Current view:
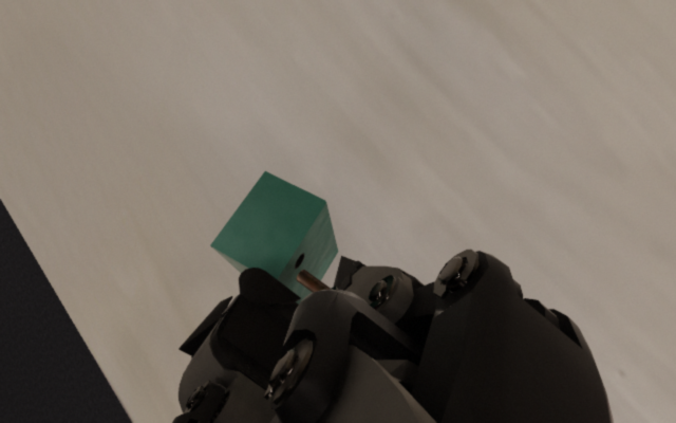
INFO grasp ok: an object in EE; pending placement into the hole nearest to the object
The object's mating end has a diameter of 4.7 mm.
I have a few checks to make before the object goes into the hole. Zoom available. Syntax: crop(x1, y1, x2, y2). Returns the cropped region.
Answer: crop(250, 210, 360, 320)
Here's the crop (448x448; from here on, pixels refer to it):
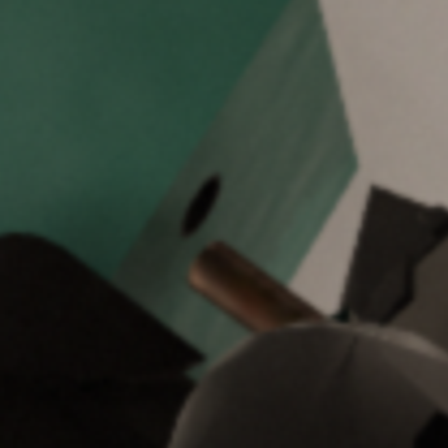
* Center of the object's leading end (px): (201, 260)
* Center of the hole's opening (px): (201, 205)
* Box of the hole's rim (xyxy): [183, 177, 218, 233]
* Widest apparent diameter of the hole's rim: 63 px
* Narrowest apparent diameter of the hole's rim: 19 px
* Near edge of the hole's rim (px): (193, 200)
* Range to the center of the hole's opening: 13.8 cm
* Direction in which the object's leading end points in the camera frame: [-0.81, -0.53, 0.25]
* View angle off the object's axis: 75.9°
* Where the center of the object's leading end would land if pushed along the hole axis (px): (175, 245)

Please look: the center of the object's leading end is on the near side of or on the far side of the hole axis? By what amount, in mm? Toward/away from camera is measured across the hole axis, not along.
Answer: Near side, 0.8 mm

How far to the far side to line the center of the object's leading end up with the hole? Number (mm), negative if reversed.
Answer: 0.8

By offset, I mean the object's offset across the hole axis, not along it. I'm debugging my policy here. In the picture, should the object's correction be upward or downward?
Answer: Upward

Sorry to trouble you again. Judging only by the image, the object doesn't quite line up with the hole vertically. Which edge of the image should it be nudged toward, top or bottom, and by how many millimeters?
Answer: Top, 4.1 mm
